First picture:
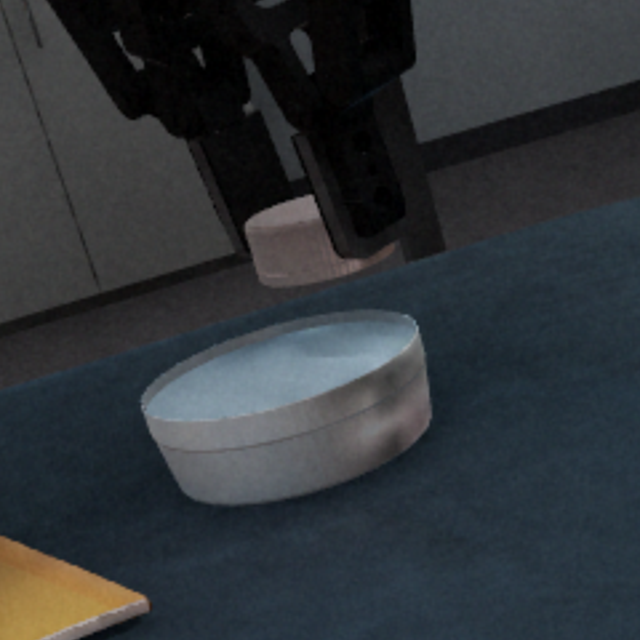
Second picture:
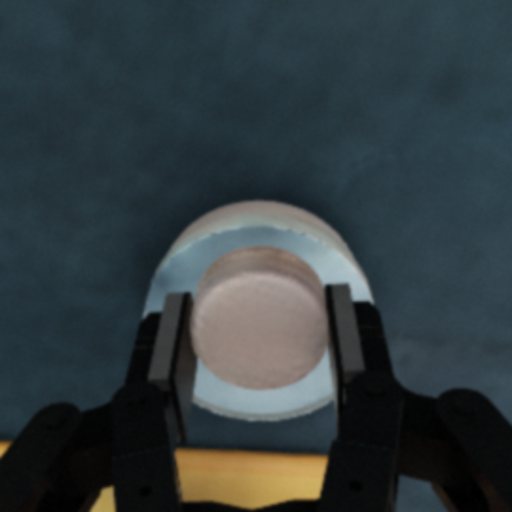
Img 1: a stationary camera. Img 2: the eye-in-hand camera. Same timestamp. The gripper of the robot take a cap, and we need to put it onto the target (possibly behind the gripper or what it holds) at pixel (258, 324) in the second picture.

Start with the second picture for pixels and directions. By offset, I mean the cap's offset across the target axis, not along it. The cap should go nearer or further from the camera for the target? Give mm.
Further, 23.3 mm.
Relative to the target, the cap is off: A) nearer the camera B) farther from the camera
A
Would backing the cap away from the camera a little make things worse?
No
